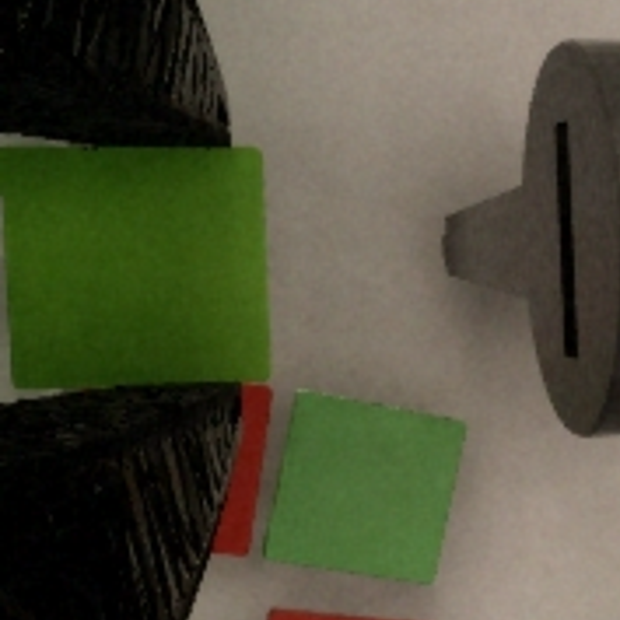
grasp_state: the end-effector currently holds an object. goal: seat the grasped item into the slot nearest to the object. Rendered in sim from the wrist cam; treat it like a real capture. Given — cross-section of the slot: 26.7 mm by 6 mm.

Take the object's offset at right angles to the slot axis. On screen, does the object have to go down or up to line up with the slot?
Up

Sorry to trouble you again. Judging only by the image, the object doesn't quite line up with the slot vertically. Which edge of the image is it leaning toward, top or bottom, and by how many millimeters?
Bottom, 1.7 mm

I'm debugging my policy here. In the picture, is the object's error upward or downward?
Downward

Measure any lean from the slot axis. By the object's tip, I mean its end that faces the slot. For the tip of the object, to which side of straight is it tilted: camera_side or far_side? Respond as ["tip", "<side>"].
["tip", "camera_side"]

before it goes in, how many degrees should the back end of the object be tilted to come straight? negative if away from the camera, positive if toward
+7°
